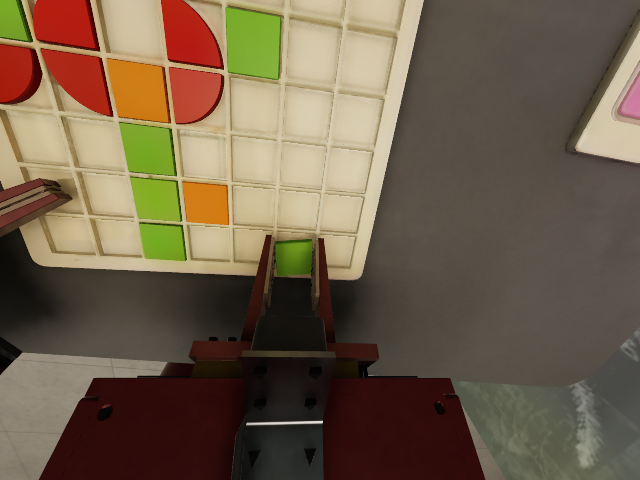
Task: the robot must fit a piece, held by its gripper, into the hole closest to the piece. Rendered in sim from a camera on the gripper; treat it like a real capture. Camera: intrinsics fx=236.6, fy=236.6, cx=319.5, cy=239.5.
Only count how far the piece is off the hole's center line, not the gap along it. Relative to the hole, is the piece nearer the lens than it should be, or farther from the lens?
Farther
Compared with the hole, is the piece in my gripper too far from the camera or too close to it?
It's too far from the camera.
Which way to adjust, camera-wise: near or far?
Near.
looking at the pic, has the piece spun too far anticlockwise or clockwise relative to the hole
anticlockwise
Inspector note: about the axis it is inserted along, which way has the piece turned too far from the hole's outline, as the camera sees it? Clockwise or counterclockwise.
counterclockwise
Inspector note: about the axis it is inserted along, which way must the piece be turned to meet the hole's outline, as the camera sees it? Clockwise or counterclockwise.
clockwise
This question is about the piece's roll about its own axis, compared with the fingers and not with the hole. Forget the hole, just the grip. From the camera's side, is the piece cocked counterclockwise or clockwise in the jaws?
counterclockwise
